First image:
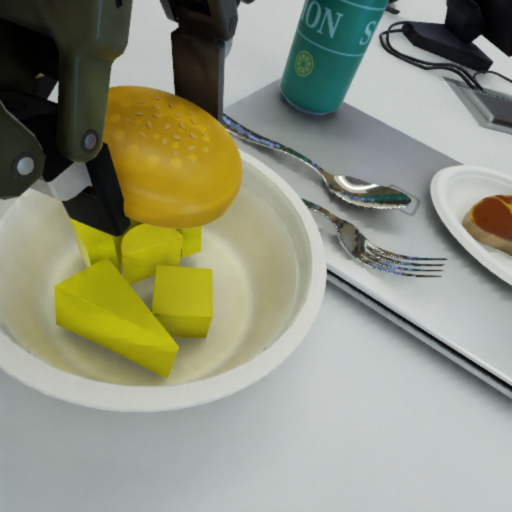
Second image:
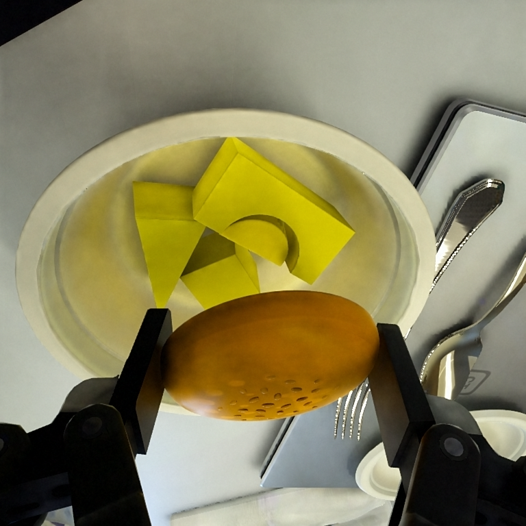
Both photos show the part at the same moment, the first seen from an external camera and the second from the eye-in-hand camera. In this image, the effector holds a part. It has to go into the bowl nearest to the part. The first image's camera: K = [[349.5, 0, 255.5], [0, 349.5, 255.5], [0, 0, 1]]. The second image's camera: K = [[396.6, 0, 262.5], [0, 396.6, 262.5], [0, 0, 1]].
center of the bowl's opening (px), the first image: (163, 225)
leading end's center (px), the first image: (160, 161)
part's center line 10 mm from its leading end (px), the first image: (166, 142)
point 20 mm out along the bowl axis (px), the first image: (165, 191)
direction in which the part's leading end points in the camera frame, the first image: [-0.43, 0.55, 0.72]
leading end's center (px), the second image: (268, 350)
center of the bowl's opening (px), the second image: (237, 311)
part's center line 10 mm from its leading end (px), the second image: (273, 378)
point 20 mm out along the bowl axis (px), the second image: (240, 352)
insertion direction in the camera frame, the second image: [-0.10, -0.64, 0.77]
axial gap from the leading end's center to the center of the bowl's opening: 2.6 cm
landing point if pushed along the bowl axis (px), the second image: (260, 295)
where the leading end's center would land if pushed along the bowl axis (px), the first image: (158, 206)
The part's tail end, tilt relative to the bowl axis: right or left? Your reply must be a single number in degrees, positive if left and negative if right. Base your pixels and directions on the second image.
-1
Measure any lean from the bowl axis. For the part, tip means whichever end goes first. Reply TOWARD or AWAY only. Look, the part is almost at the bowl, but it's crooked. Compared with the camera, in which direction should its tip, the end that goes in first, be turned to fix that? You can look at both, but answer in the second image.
AWAY
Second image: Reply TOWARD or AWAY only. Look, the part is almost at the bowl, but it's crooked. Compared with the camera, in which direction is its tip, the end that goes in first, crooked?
TOWARD
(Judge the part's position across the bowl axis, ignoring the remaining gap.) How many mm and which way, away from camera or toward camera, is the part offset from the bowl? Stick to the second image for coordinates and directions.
7 mm toward the camera.
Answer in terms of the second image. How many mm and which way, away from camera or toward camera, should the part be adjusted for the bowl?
7 mm away from the camera.
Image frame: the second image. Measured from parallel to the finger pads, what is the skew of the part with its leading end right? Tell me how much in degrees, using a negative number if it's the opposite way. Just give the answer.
-10
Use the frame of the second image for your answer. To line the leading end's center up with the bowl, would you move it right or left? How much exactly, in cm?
1.0 cm left
